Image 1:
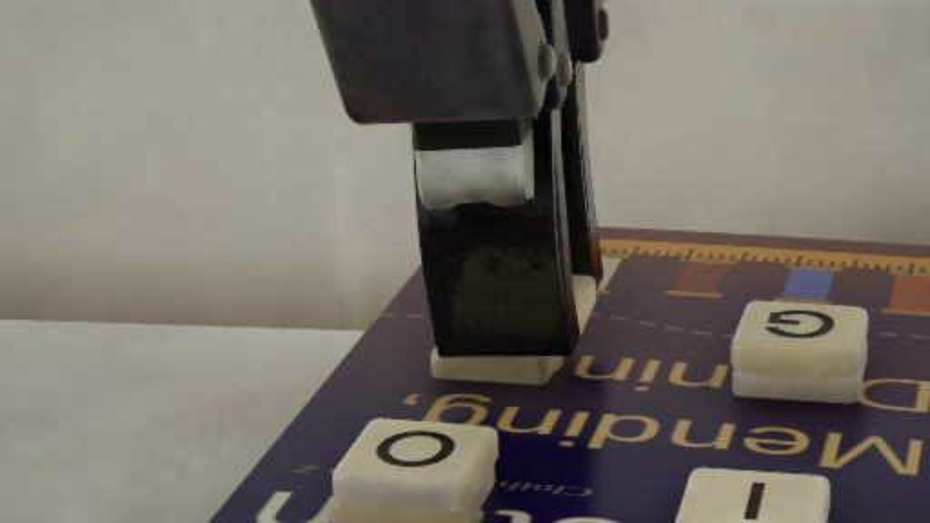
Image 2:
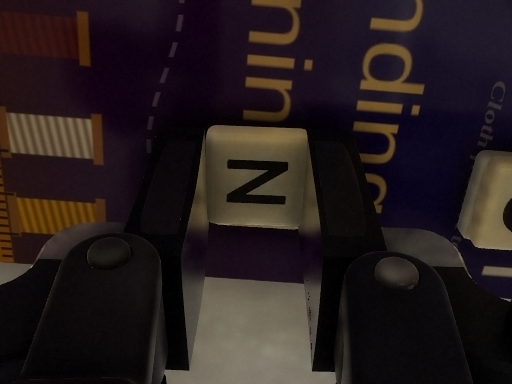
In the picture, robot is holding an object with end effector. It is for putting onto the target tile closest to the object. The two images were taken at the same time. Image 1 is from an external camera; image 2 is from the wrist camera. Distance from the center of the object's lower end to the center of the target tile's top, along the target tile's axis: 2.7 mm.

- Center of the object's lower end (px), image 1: [529, 318]
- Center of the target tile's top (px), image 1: [500, 334]
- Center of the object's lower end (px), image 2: [256, 172]
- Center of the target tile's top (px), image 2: [259, 188]
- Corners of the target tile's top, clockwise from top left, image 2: [213, 140], [313, 147], [302, 232], [209, 226]
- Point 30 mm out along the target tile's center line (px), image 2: [260, 275]
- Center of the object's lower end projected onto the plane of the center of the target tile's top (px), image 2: [256, 166]
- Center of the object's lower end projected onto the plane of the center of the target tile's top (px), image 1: [530, 333]

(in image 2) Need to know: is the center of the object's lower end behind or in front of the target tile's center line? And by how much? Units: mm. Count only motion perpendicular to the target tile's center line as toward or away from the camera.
4.7 mm in front

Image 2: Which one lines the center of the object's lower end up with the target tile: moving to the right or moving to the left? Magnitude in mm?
0.6 mm right

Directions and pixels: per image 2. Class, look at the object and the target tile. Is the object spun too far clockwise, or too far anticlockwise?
anticlockwise

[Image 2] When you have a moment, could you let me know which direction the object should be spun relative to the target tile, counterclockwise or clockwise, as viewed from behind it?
Clockwise

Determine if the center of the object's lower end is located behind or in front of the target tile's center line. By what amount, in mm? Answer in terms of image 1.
0.2 mm in front
